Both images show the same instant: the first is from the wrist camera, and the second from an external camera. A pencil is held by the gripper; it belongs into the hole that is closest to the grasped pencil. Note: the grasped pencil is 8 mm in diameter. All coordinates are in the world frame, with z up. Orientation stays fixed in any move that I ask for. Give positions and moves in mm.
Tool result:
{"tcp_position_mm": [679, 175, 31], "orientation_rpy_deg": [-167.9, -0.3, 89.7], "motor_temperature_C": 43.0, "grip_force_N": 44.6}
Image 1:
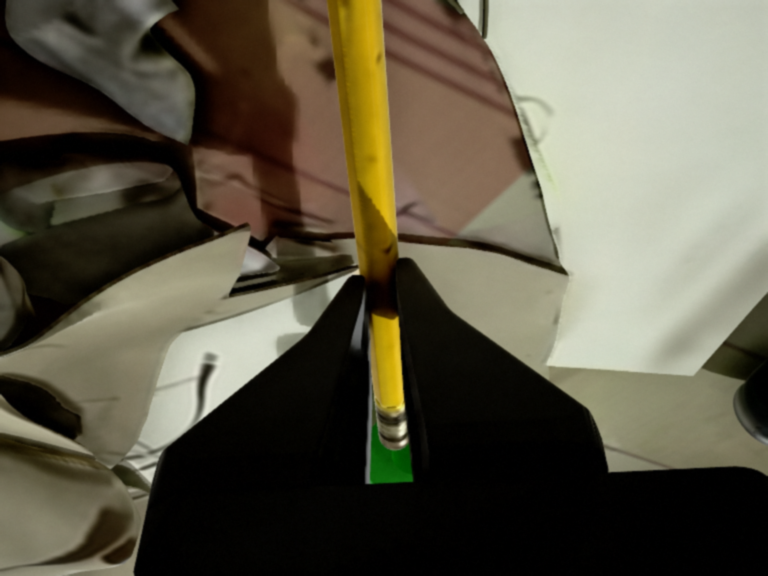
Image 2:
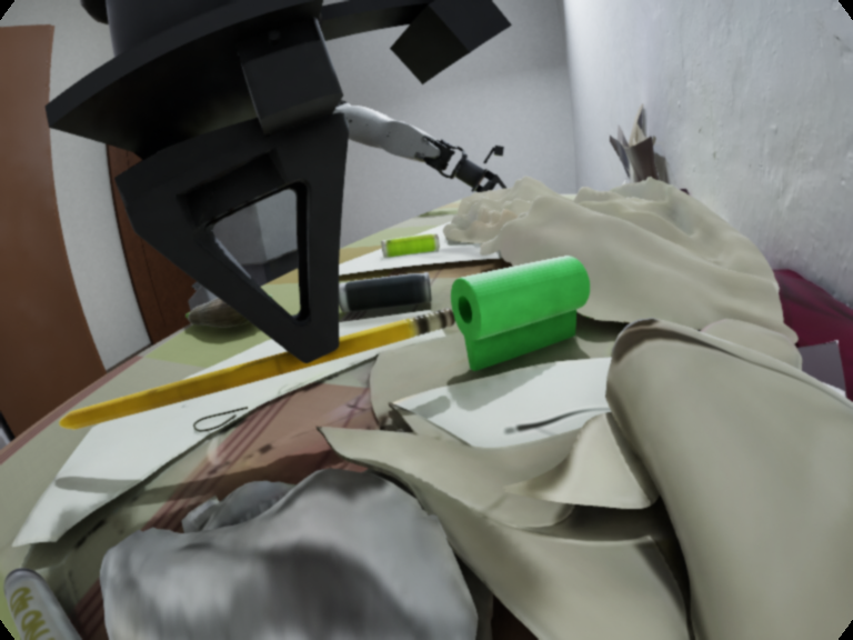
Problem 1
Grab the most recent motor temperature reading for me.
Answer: 43.0 C
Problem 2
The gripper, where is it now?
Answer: [679, 175, 31]
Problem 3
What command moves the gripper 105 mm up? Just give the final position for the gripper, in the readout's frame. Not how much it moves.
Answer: [679, 175, 136]
